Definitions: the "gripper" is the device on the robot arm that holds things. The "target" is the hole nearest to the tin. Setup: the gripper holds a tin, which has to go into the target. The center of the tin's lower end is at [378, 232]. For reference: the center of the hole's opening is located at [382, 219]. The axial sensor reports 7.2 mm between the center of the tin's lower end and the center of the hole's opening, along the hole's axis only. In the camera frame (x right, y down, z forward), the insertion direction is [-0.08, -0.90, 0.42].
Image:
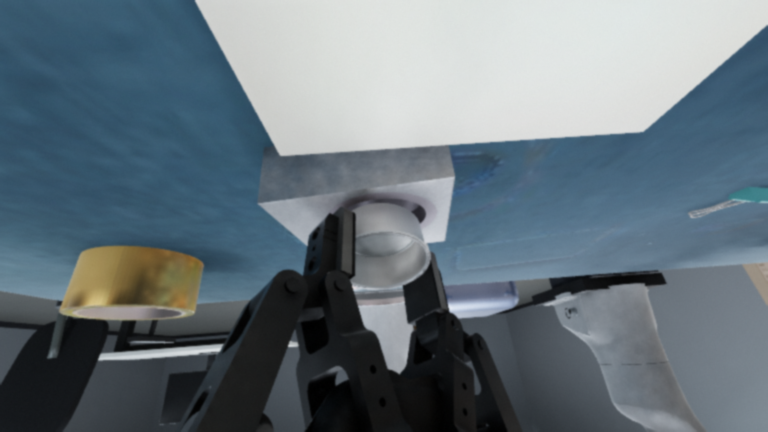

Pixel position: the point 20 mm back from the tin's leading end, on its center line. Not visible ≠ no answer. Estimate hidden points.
[381, 261]

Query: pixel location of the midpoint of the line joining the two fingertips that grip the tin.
[380, 245]

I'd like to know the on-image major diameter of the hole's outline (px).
89 px

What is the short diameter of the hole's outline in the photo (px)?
36 px

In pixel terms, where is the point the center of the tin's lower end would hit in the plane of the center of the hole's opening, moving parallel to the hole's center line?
[377, 220]

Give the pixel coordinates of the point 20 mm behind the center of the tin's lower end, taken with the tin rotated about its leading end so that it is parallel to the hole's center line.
[381, 267]

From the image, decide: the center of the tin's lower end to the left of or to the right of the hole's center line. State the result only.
Left

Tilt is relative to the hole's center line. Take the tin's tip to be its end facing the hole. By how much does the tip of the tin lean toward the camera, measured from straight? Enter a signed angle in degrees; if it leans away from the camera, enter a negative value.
-18.6°

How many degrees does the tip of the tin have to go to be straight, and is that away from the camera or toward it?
18.6°, toward the camera

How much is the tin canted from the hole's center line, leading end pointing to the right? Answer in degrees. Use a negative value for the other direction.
-0.8

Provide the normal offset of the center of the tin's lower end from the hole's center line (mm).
3 mm
